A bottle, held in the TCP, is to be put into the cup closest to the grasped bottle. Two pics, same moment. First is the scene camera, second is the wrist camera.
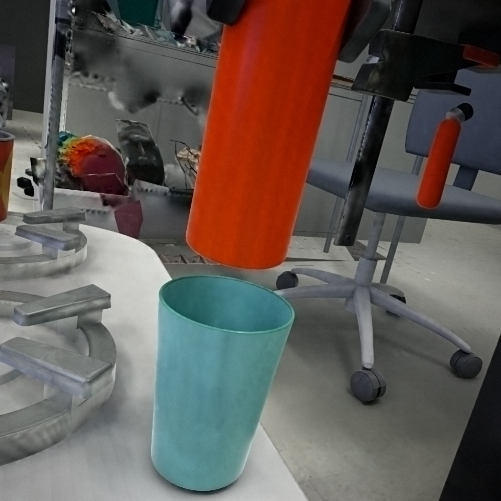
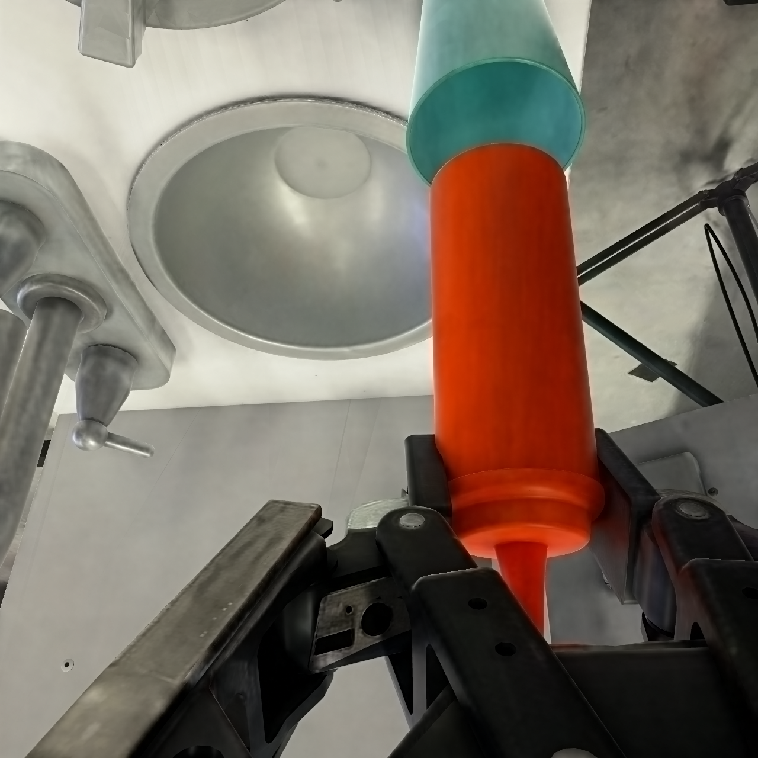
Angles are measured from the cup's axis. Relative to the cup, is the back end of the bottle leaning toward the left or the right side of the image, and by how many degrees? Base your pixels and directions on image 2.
Toward the left side, 1.7 degrees

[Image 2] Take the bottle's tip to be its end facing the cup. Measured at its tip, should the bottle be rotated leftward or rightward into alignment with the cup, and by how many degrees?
Leftward, 1.7°

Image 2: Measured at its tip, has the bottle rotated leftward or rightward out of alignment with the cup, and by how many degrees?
Rightward, 1.7°

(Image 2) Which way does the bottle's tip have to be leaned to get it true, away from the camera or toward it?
Away

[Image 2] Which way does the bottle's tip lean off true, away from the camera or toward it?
Toward

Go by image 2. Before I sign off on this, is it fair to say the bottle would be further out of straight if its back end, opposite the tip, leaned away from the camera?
Yes

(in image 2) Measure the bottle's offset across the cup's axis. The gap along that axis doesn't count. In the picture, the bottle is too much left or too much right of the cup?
Too much left
